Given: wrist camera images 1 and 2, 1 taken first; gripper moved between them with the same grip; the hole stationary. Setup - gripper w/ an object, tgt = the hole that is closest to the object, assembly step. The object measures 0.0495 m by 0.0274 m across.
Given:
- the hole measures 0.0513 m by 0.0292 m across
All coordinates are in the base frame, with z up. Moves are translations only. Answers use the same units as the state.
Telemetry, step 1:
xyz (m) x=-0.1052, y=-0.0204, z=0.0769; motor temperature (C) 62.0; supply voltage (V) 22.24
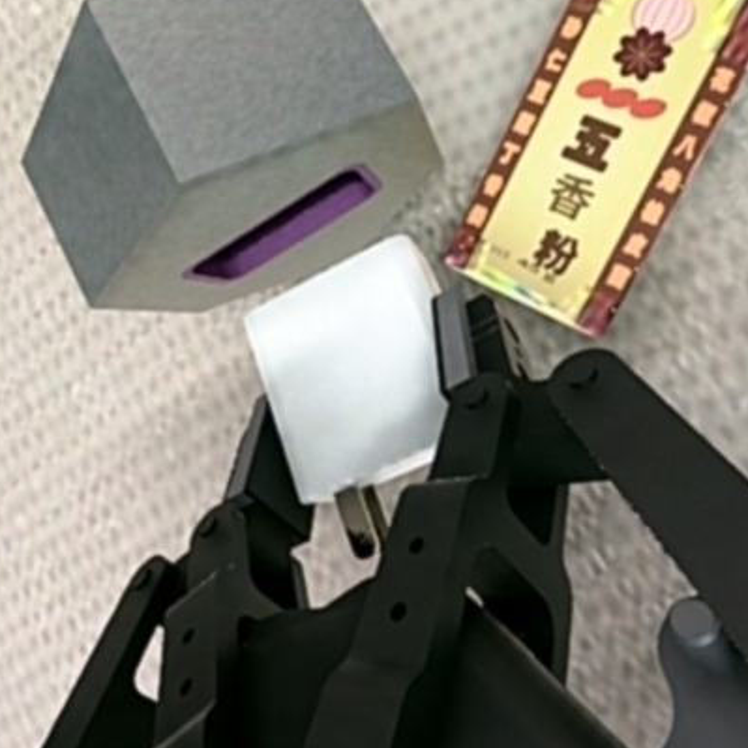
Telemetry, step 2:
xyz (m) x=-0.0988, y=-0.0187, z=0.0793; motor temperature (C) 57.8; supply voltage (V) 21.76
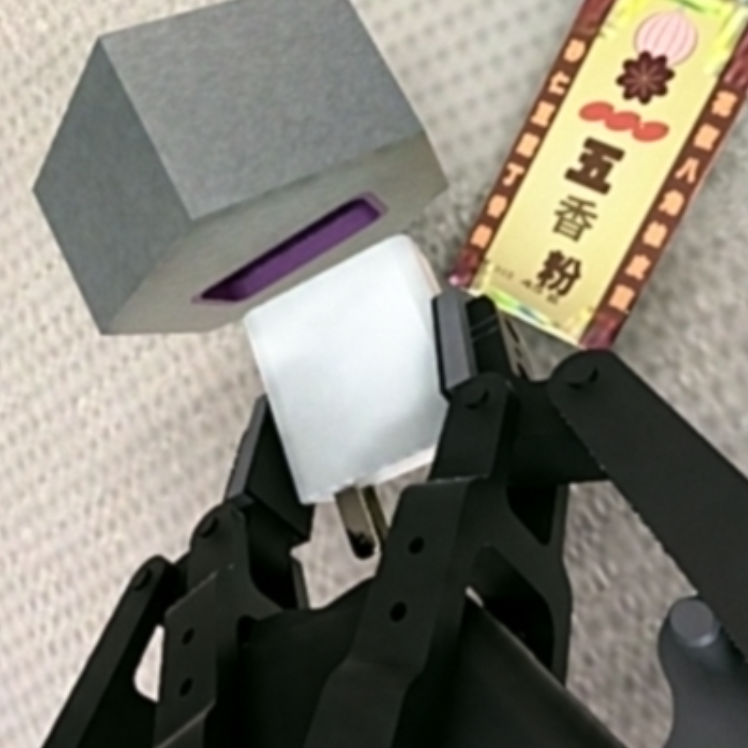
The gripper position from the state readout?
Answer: x=-0.0988, y=-0.0187, z=0.0793
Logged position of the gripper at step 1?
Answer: x=-0.1052, y=-0.0204, z=0.0769
